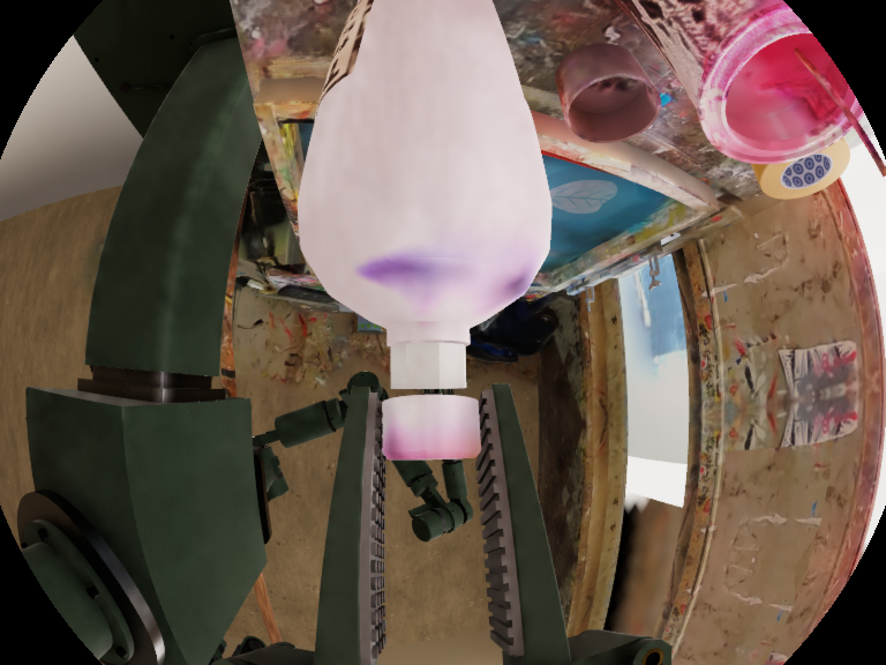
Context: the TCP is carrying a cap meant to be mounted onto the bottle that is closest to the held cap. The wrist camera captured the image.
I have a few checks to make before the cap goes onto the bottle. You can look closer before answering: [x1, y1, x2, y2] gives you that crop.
[350, 370, 490, 510]
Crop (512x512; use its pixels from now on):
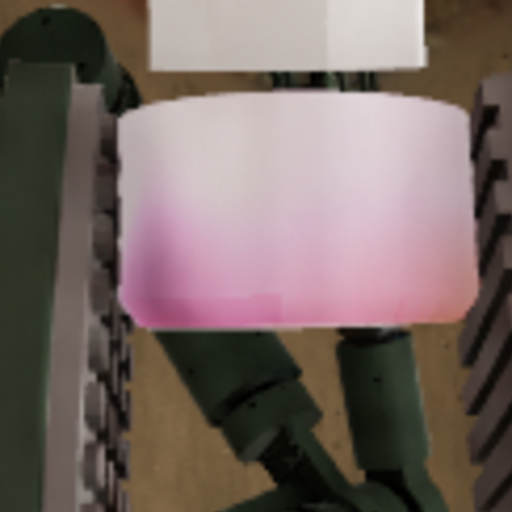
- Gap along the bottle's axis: 4 mm

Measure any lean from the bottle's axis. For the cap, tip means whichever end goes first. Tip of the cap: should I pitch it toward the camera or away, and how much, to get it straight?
Toward, 14°

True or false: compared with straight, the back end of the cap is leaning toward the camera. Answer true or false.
true

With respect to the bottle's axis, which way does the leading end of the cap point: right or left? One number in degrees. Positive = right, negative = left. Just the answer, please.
0
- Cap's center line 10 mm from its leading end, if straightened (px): (296, 250)
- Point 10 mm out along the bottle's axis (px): (292, 192)
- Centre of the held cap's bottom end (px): (294, 125)
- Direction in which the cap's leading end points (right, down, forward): [-0.03, -0.92, 0.39]
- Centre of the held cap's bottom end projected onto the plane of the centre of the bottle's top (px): (293, 69)
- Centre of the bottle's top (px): (290, 69)
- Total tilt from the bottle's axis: 14°
